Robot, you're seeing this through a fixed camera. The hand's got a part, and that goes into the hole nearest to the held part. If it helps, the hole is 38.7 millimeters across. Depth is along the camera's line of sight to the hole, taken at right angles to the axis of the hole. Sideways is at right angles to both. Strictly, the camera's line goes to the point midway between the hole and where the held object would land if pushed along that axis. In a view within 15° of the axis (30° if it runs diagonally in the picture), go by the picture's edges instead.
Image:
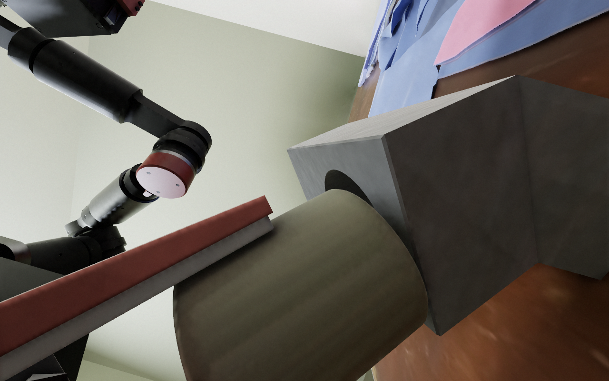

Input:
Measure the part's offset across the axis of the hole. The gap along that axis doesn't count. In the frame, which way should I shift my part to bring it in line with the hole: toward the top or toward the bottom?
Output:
top
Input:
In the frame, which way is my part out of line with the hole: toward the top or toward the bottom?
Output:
bottom
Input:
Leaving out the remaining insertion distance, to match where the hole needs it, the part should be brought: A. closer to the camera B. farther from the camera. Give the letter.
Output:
B
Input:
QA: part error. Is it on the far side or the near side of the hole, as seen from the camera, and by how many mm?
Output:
Near side, 17.0 mm
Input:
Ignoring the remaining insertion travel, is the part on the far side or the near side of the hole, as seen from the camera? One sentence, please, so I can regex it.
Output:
It is on the near side.
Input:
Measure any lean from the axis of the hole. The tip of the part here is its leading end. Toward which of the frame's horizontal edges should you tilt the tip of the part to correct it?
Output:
Toward the bottom edge
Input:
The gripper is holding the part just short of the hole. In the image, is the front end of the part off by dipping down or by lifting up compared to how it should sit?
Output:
up
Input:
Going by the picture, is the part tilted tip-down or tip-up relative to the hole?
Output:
tip-up
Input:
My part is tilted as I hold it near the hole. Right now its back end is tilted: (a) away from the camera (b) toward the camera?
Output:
b
